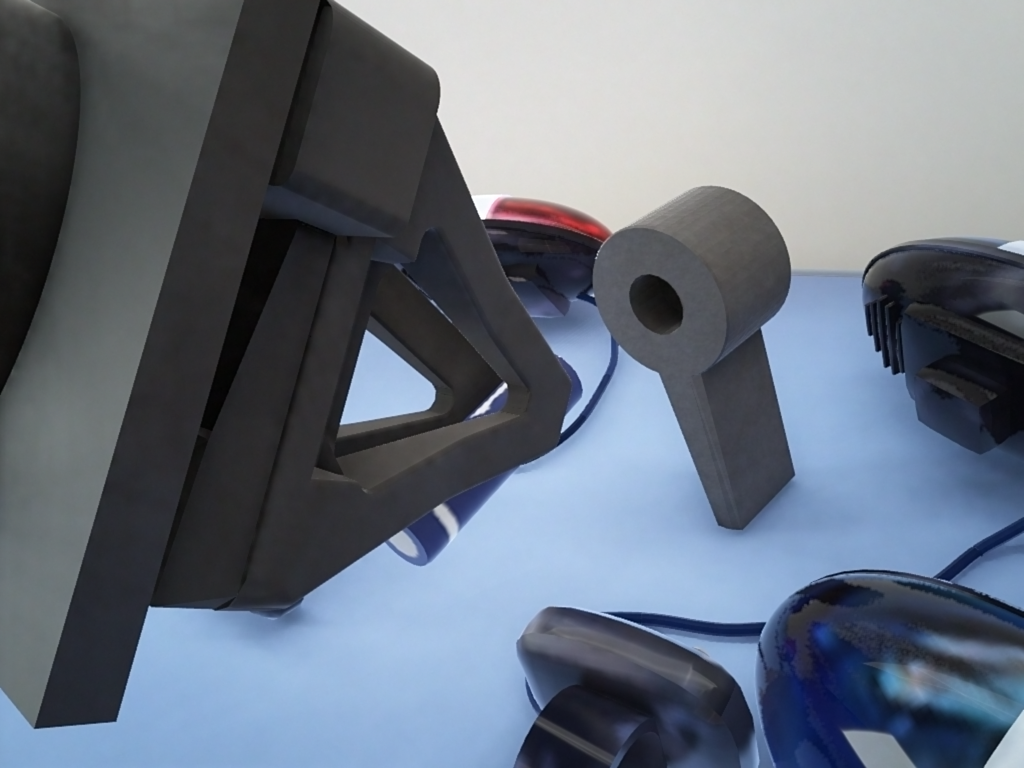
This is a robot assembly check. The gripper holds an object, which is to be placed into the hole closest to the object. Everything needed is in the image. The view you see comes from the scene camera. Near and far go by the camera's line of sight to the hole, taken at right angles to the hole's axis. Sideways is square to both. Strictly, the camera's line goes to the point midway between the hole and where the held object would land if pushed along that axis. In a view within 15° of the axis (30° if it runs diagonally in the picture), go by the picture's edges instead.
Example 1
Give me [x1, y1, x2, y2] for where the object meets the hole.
[520, 210, 750, 440]
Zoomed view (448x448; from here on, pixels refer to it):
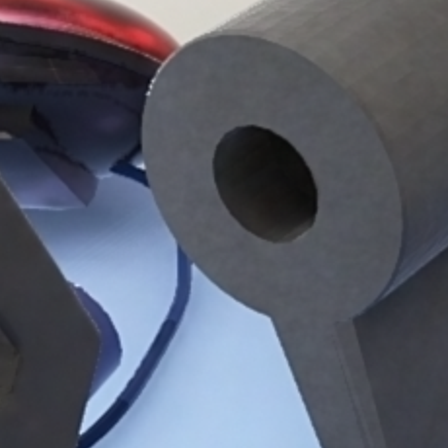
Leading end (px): [75, 319]
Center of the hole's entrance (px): [264, 184]
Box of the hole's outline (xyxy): [212, 124, 318, 243]
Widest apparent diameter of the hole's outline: 128 px
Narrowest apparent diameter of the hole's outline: 91 px
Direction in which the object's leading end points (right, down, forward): [0.59, -0.59, 0.55]
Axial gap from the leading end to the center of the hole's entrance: 32.2 mm
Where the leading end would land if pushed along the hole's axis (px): [255, 194]

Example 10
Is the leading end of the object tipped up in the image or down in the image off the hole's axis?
Up

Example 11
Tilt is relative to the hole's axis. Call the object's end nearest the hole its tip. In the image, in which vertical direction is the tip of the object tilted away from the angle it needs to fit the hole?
Up

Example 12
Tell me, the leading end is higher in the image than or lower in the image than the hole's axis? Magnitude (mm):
0.4 mm lower

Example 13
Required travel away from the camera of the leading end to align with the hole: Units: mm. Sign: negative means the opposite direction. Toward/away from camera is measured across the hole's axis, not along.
-2.2

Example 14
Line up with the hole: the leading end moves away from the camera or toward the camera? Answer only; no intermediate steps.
Toward
